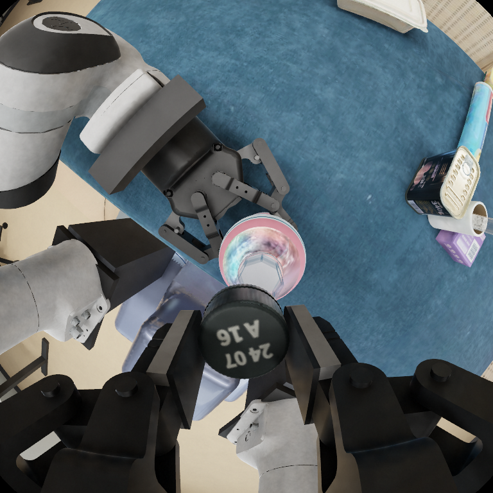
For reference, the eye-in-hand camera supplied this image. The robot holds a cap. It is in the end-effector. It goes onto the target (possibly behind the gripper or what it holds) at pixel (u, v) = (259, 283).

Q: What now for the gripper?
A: Swing the cap's back end 6 degrees left and 4 degrees away from the camera, pivoting on its leading end. Shift the cap 3.9 mm right and 5.4 mm toward the camera. Then slide it straight on.
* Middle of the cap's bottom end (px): (243, 321)
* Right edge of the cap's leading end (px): (281, 326)
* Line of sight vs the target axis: 19 degrees
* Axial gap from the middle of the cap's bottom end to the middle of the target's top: 34.2 mm
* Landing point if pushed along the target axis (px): (250, 291)
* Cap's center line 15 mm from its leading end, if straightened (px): (238, 341)
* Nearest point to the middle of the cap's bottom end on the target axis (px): (255, 311)
